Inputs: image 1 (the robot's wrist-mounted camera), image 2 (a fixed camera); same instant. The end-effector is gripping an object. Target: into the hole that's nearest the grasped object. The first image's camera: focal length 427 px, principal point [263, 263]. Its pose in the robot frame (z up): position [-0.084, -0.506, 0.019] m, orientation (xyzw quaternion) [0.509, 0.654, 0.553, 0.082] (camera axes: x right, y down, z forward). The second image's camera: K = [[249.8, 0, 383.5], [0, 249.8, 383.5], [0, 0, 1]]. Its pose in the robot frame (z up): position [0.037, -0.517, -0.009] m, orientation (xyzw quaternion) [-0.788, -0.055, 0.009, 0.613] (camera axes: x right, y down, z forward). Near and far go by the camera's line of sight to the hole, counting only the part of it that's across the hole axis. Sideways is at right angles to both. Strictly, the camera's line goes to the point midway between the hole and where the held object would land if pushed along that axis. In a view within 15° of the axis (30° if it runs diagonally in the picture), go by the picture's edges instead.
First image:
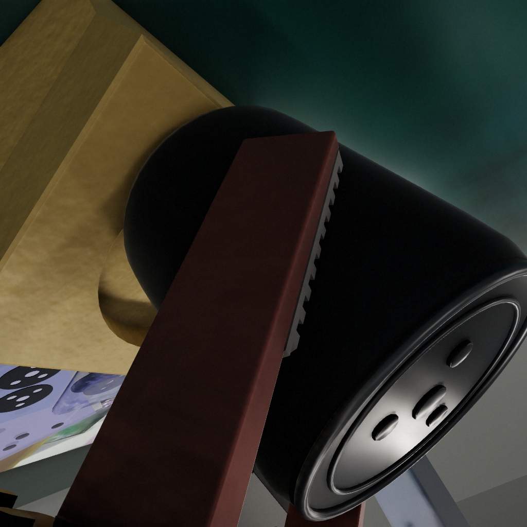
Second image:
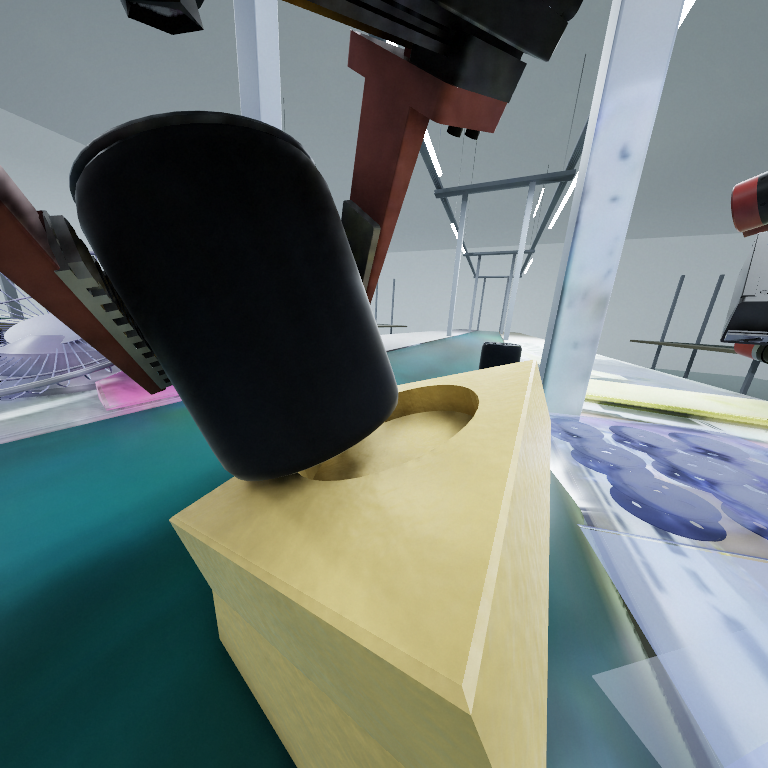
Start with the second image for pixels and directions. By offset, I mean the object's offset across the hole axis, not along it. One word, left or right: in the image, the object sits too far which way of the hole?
left
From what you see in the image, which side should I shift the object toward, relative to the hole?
The right
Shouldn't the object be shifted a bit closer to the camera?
Yes
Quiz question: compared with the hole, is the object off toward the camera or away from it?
Away from it
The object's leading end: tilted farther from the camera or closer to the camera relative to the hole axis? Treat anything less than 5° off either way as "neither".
neither
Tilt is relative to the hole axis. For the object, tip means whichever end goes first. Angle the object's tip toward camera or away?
toward
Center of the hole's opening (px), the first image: [197, 269]
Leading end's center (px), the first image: [224, 209]
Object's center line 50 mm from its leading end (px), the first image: [322, 301]
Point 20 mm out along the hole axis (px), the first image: [228, 301]
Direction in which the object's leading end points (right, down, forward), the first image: [-0.55, -0.54, 0.64]
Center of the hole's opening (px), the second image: [384, 420]
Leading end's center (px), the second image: [321, 426]
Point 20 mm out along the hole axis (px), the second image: [366, 372]
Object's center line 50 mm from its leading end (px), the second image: [266, 305]
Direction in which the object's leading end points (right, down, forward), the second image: [0.33, 0.91, 0.26]
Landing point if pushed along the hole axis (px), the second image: [325, 436]
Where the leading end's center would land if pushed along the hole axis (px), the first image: [216, 203]
